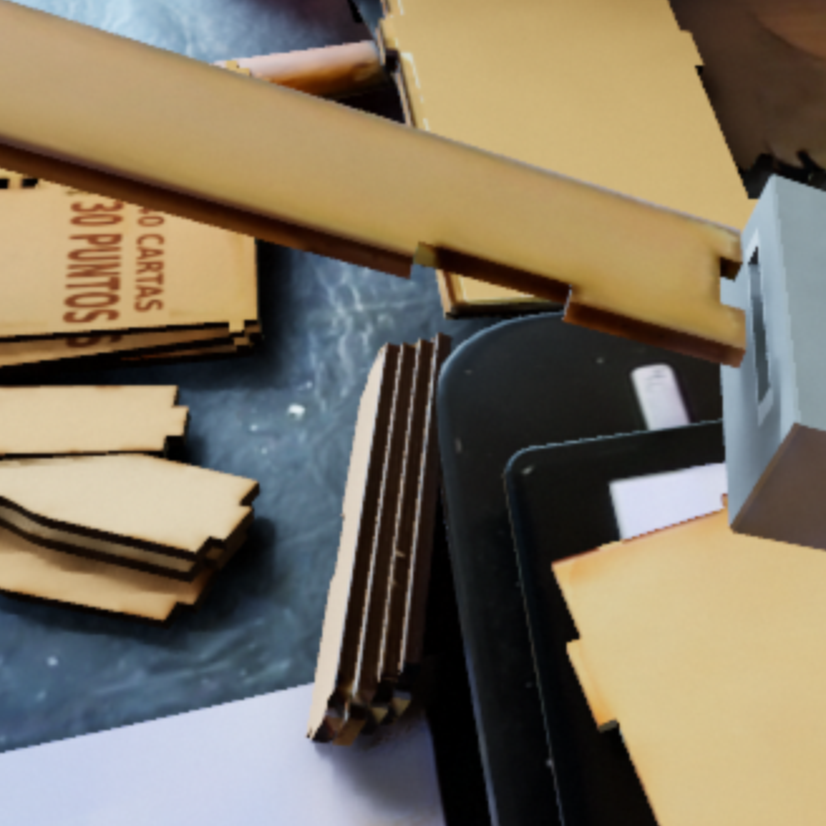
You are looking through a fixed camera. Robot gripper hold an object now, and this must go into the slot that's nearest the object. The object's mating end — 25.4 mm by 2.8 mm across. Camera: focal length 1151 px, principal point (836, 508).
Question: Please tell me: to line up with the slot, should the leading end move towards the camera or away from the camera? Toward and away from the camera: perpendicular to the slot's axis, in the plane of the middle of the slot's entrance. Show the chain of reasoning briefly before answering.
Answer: Leading end at (740, 295), slot at (758, 321)
Gap along the axis ≈ 3.8 mm
Pushed straight in, it lands at (769, 303)
Its miss has a component of 6.0 px towards the camera
Scale that way ≈ 2.41 px/mm
Offset = 6.0 / 2.41 = 2.5 mm
Final answer: away

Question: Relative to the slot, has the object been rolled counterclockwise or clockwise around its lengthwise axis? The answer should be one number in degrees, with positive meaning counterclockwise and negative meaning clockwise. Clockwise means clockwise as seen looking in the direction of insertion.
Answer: 6

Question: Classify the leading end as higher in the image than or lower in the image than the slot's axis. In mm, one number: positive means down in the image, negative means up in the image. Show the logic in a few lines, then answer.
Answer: Leading end at (740, 295), slot at (758, 321)
Gap along the axis ≈ 3.8 mm
Pushed straight in, it lands at (769, 303)
Its miss has a component of 20.0 px up in the image
Scale that way ≈ 8.2 px/mm
Offset = 20.0 / 8.2 = 2.4 mm
Final answer: -2.4

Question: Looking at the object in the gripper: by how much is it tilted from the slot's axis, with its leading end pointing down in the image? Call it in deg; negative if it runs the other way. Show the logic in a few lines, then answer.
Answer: Leading end at (740, 295)
50 mm back along its center line: (296, 164)
If it were straight, that would be at (291, 167)
The difference has a component of 4.3 px up in the image
At about 9.65 px/mm, that's 4.3 / 9.65 = 0.4 mm
Its back end leans asin(0.4 / 50) = 0° that way
Final answer: 0

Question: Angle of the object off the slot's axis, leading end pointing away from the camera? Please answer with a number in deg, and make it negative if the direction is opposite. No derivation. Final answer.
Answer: -4

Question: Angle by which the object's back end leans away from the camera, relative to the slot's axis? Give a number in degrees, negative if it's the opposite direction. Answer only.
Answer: 4

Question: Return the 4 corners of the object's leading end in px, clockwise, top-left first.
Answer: (741, 229), (747, 350), (739, 369), (733, 247)

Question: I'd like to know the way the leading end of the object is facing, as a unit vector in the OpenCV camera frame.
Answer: [0.92, 0.22, 0.33]

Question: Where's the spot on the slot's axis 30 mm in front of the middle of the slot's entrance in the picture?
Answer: (514, 253)
